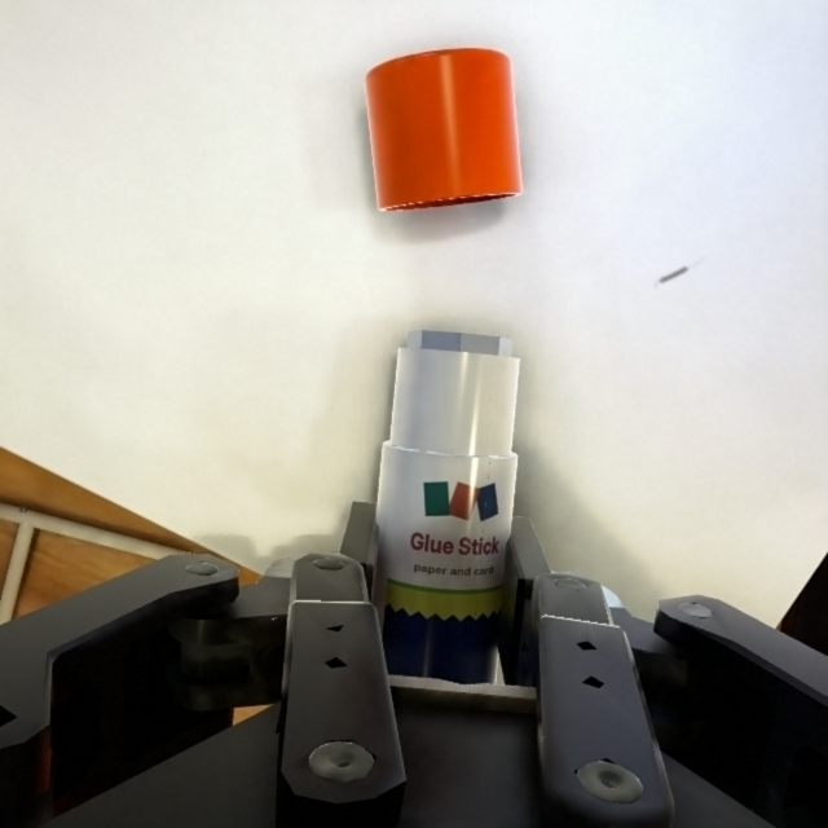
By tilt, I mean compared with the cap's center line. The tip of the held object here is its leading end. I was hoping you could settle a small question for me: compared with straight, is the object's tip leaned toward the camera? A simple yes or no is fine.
No
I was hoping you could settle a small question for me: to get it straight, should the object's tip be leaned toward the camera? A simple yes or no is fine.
Yes
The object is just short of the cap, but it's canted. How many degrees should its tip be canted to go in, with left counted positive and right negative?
+11°
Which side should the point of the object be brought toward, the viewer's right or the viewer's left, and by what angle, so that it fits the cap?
The viewer's left, 11°
